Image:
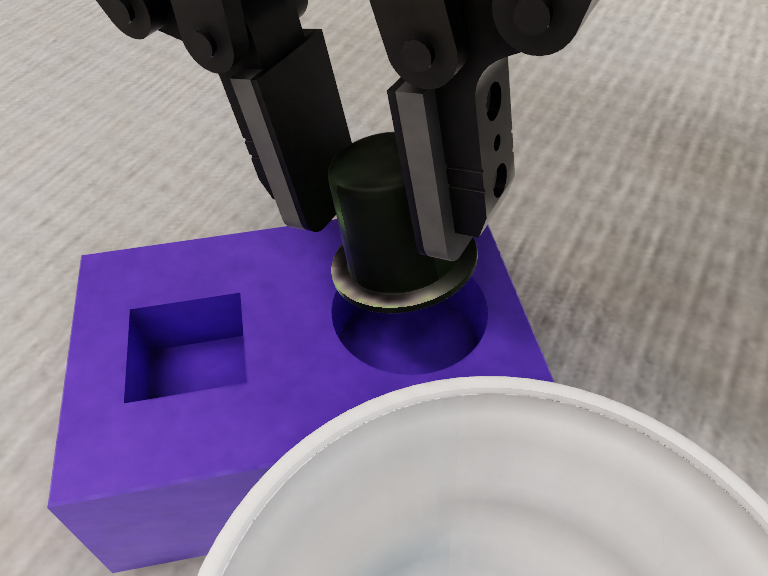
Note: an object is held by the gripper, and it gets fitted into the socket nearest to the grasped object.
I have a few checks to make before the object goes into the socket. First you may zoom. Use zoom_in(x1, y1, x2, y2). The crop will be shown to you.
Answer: zoom_in(190, 120, 550, 480)
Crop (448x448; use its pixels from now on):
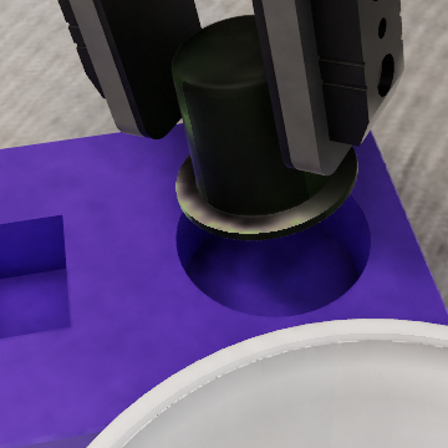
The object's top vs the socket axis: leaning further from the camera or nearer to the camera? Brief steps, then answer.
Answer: Lower end at (266, 177)
20 mm back along its center line: (247, 89)
If it were straight, that would be at (268, 97)
The difference has a component of 10.0 px further from the camera
At about 3.94 px/mm, that's 10.0 / 3.94 = 2.5 mm
Its top leans asin(2.5 / 20) = 7° that way, so its lower end points nearer to the camera
Answer: further
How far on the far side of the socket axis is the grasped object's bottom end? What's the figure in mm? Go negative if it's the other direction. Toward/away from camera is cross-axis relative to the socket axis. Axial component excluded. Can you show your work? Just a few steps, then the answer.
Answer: Lower end at (266, 177), socket at (273, 234)
Gap along the axis ≈ 8.2 mm
Pushed straight in, it lands at (266, 205)
Its miss has a component of 29.1 px further from the camera
Scale that way ≈ 4.0 px/mm
Offset = 29.1 / 4.0 = 7.3 mm
Answer: 7.3
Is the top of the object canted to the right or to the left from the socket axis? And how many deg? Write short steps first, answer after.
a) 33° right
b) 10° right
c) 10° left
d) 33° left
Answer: Lower end at (266, 177)
20 mm back along its center line: (247, 89)
If it were straight, that would be at (268, 97)
The difference has a component of 20.9 px to the left
At about 5.85 px/mm, that's 20.9 / 5.85 = 3.6 mm
Its top leans asin(3.6 / 20) = 10° that way, so its lower end points to the right
Answer: c
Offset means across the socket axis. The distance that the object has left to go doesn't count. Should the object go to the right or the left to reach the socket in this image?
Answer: The right
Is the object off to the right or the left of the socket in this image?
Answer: The left
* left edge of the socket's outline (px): (176, 232)
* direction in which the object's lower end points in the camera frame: [0.18, 0.73, 0.66]
